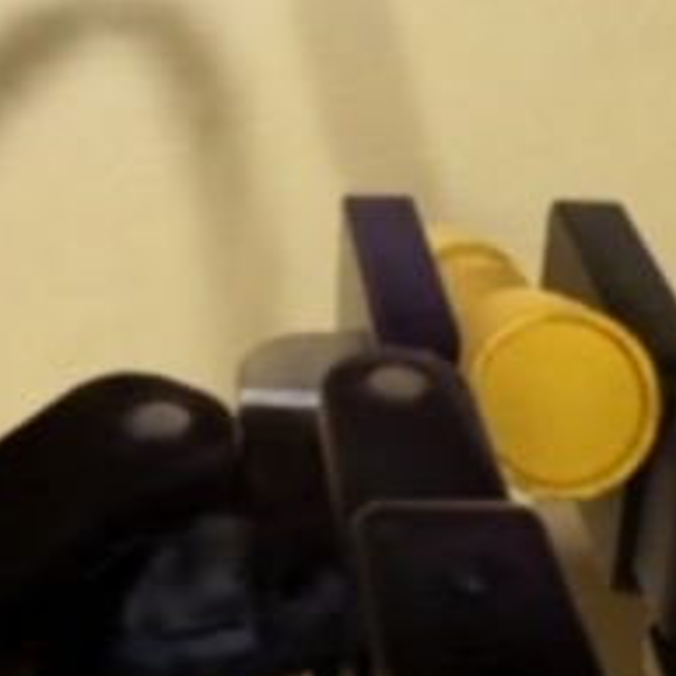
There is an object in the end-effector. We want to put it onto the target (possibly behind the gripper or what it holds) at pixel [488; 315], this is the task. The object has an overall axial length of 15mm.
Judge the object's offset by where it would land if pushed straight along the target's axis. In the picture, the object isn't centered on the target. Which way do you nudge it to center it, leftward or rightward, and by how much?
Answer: Rightward, 4.4 mm
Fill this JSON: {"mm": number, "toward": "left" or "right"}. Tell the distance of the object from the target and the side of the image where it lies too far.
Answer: {"mm": 4.4, "toward": "left"}
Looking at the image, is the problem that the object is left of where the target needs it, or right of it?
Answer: It's left of it.
